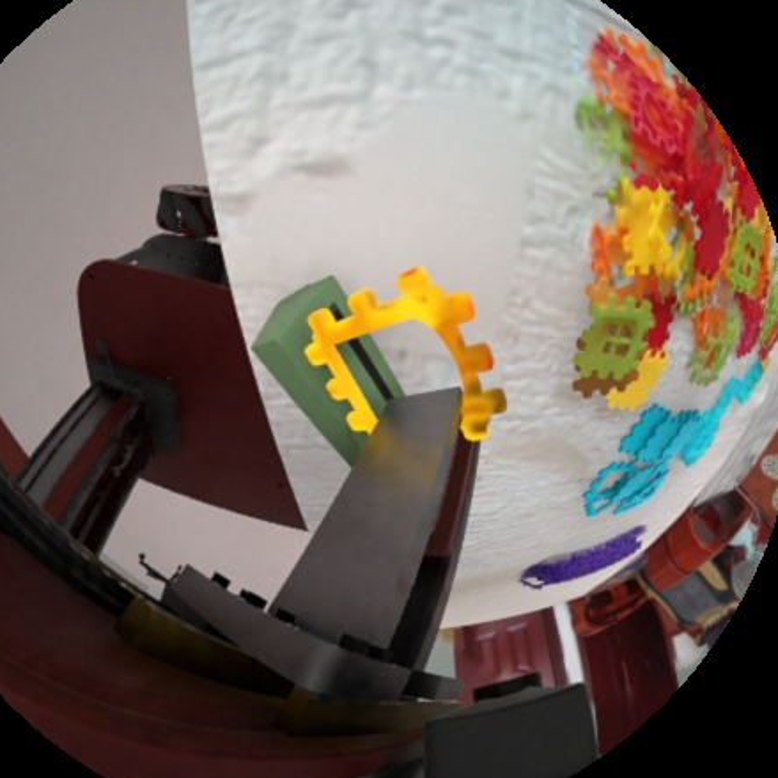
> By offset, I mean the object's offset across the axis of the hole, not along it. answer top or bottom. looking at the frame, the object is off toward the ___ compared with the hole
bottom
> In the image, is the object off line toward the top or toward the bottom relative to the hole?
Toward the bottom
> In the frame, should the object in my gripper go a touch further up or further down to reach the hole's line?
up
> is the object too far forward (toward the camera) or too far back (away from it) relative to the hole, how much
too far forward, 37 mm
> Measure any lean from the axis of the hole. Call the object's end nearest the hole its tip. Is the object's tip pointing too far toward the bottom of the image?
Yes
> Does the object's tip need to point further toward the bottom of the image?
No
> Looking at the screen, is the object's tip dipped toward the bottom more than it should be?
Yes
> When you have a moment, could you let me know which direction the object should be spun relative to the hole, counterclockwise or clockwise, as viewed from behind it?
Counterclockwise
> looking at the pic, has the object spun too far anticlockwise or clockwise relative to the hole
clockwise
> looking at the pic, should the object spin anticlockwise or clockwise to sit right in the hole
anticlockwise
